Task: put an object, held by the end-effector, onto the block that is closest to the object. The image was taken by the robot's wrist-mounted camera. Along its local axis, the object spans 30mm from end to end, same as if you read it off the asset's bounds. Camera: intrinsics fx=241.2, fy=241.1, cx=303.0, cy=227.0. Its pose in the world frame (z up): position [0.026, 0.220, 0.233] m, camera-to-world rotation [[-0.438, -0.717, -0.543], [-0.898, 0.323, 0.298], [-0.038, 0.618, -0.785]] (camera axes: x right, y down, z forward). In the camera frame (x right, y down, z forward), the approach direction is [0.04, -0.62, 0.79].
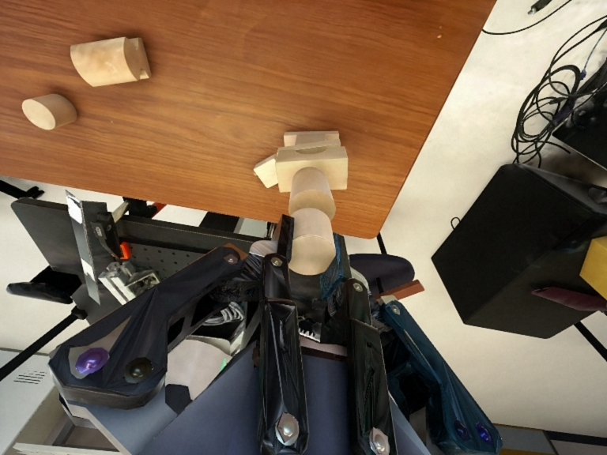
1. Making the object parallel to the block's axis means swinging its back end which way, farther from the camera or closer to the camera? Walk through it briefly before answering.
Leading end at (308, 226)
30 mm back along its center line: (309, 257)
If it were straight, that would be at (307, 260)
The difference has a component of 3.3 px closer to the camera
At about 1.29 px/mm, that's 3.3 / 1.29 = 2.6 mm
Its back end leans asin(2.6 / 30) = 5° that way, so its leading end points farther from the camera
Answer: Farther
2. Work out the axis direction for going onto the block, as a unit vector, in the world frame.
[0.00, 0.00, -1.00]
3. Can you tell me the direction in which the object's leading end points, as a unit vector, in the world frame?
[-0.06, 0.07, -1.00]
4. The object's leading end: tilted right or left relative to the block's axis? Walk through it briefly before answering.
Leading end at (308, 226)
30 mm back along its center line: (309, 257)
If it were straight, that would be at (307, 260)
The difference has a component of 2.1 px right
At about 1.83 px/mm, that's 2.1 / 1.83 = 1.1 mm
Its back end leans asin(1.1 / 30) = 2° that way, so its leading end points left
Answer: Left
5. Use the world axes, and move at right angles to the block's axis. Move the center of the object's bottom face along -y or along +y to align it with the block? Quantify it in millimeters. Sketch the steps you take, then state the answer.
Move right ≈ 1.9 mm, along [-0.44, -0.90, 0.00]
Move farther from the camera ≈ -5.8 mm, along [-0.90, 0.44, 0.00]
y: 1.9 × -0.9 + -5.8 × 0.44 = -4.3 mm
Answer: -y, 4.3 mm
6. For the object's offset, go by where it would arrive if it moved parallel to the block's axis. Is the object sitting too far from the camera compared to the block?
Yes
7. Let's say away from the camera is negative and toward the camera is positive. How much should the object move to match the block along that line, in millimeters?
+5.8 mm
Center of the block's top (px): (311, 210)
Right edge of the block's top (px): (335, 211)
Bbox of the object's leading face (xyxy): [286, 207, 330, 244]
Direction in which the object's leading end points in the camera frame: [0.00, -0.55, 0.84]
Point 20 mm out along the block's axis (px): (311, 229)
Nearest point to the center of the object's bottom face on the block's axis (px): (311, 219)
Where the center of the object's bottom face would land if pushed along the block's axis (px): (308, 217)
